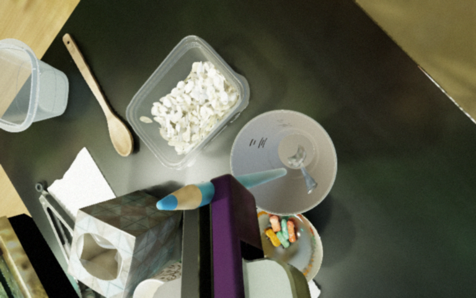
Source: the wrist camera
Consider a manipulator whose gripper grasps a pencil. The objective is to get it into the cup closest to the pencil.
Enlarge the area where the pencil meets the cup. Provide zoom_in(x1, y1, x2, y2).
zoom_in(180, 50, 390, 260)
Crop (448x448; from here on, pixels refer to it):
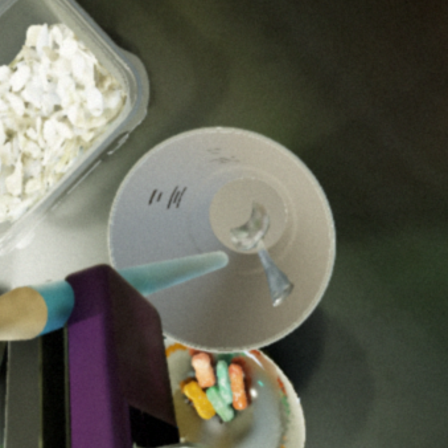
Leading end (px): (220, 259)
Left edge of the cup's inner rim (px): (110, 237)
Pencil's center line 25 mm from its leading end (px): (209, 262)
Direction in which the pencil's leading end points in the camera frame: [0.34, 0.04, 0.94]
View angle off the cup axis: 10.8°
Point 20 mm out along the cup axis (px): (206, 247)
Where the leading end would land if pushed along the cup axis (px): (221, 258)

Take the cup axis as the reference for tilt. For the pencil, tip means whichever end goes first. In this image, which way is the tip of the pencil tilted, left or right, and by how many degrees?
Right, 1.6 degrees

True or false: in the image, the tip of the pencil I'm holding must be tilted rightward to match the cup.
False

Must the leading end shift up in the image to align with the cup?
Yes

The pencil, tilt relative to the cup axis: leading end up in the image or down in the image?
Down
